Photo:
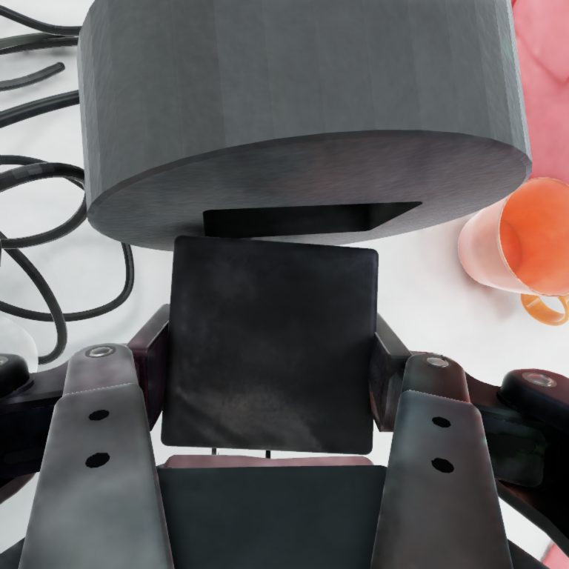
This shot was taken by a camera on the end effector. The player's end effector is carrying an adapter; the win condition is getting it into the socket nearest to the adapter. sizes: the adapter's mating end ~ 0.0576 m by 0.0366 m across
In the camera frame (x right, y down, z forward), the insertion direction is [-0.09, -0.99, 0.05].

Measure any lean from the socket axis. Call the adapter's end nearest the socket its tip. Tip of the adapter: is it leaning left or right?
Right.

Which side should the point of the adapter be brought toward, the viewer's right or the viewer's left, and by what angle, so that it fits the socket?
The viewer's left, 9°

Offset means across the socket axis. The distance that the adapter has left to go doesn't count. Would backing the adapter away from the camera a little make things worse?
Yes

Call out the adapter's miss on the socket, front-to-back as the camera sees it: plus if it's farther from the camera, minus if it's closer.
+7 mm

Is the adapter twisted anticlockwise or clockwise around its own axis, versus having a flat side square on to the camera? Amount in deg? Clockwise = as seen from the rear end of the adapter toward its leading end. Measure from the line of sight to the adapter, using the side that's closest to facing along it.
1° clockwise

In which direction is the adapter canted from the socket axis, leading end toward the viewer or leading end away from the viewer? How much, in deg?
1° away

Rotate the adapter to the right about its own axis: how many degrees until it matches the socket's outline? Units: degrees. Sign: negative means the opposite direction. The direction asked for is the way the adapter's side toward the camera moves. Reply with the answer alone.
8
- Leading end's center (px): (277, 250)
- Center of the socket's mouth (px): (303, 222)
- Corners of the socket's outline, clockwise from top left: (202, 209), (428, 201), (368, 231), (204, 240)
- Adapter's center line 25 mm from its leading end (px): (271, 328)
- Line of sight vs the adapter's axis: 81°
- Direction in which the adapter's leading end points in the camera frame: [0.07, -1.00, 0.07]
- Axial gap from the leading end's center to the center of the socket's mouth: 7 mm
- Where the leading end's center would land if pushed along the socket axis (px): (275, 230)
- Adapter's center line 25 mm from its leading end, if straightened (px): (284, 328)
